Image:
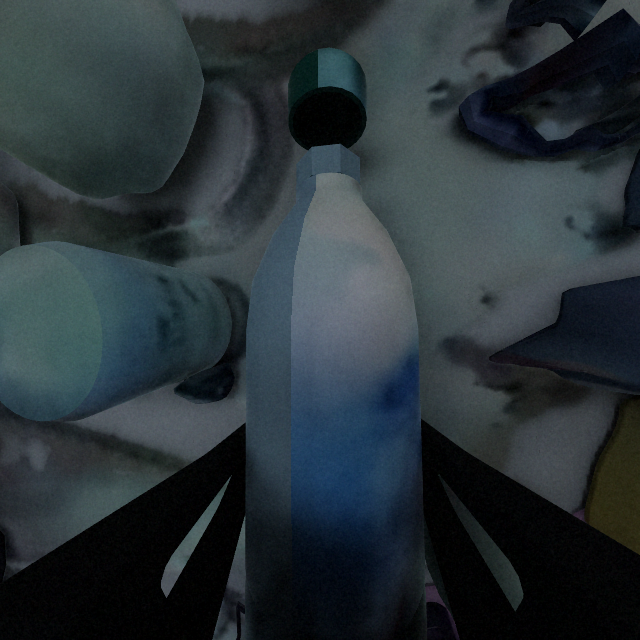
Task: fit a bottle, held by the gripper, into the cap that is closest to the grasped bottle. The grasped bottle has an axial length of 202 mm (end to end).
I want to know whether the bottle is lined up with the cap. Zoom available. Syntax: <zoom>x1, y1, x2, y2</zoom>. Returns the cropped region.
<zoom>160, 70, 530, 440</zoom>
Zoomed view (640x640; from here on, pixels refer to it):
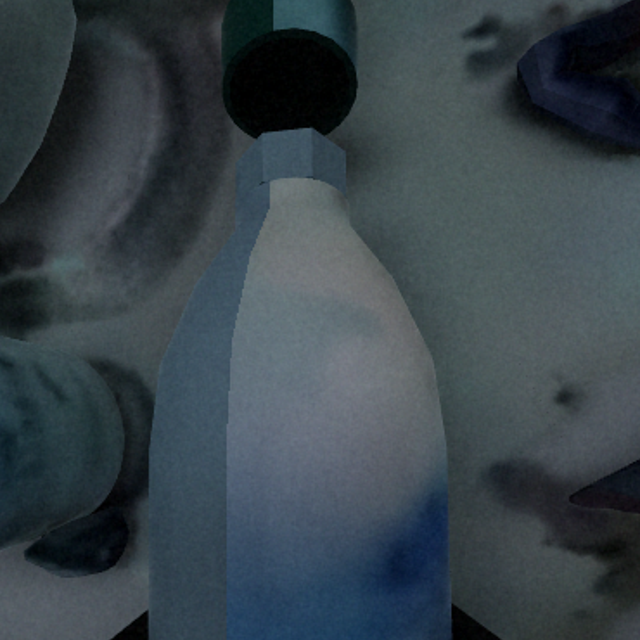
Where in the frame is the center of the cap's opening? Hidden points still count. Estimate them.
[289, 97]
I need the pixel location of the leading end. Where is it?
[291, 173]
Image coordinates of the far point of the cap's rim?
[289, 141]
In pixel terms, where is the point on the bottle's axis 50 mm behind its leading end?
[293, 366]
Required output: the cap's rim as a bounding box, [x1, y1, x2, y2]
[229, 38, 349, 140]
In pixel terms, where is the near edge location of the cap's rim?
[288, 36]
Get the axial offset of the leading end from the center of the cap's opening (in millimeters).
18.7 mm
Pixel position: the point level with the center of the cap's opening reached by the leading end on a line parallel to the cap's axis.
[291, 98]
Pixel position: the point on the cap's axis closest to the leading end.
[290, 172]
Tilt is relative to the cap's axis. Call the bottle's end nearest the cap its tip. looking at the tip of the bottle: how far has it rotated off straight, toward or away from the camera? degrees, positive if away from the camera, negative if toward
+5°
